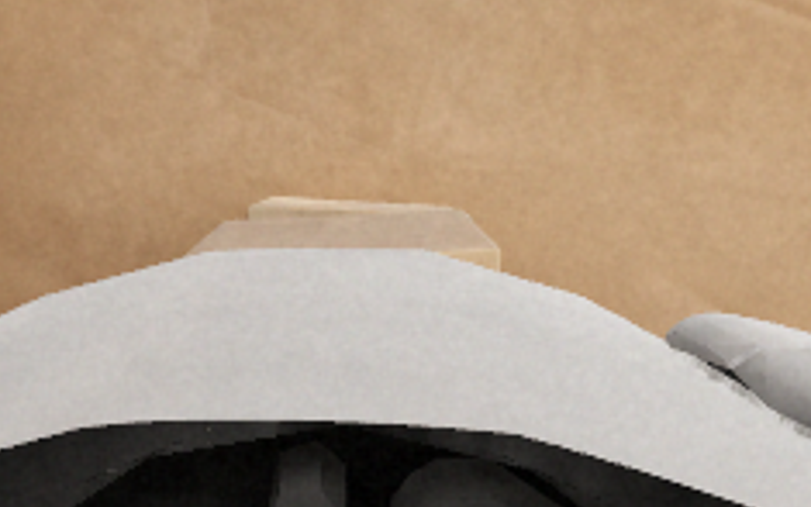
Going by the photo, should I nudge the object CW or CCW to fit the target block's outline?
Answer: Nudge it 6° CW.

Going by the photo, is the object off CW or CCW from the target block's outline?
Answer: It's off 6° CCW.

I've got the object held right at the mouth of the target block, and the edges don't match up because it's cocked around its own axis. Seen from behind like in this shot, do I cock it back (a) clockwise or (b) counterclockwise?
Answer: a
